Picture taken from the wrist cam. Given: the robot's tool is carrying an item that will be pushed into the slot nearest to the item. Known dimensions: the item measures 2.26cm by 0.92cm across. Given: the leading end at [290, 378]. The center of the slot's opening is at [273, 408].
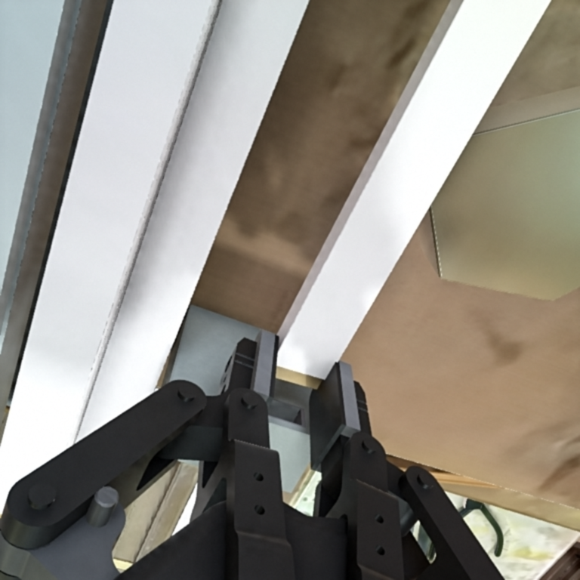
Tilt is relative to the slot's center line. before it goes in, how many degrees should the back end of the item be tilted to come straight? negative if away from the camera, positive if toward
+2°
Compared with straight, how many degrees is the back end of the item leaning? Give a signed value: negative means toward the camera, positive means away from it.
+2°
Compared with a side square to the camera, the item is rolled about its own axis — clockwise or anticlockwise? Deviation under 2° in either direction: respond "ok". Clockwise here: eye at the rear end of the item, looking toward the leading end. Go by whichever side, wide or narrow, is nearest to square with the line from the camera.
Anticlockwise
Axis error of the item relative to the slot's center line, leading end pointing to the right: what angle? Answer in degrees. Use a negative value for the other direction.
-1
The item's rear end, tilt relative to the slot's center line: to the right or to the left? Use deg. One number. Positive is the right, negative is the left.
1
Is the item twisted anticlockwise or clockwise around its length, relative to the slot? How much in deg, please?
Anticlockwise, 6°
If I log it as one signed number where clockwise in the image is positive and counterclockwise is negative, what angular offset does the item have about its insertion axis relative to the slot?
-6°
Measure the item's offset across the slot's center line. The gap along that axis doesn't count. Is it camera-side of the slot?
Yes.
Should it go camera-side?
No.
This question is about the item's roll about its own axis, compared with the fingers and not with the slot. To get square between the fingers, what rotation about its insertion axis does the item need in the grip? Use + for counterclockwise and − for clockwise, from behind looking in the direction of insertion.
-8°
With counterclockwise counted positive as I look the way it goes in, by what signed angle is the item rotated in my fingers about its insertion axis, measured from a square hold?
8°
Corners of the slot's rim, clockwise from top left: [246, 391], [300, 408], [301, 425], [245, 407]
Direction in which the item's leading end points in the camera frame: [-0.42, 0.82, 0.39]
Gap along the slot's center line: 16.5 mm
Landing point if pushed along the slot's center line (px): [273, 410]
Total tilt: 2°
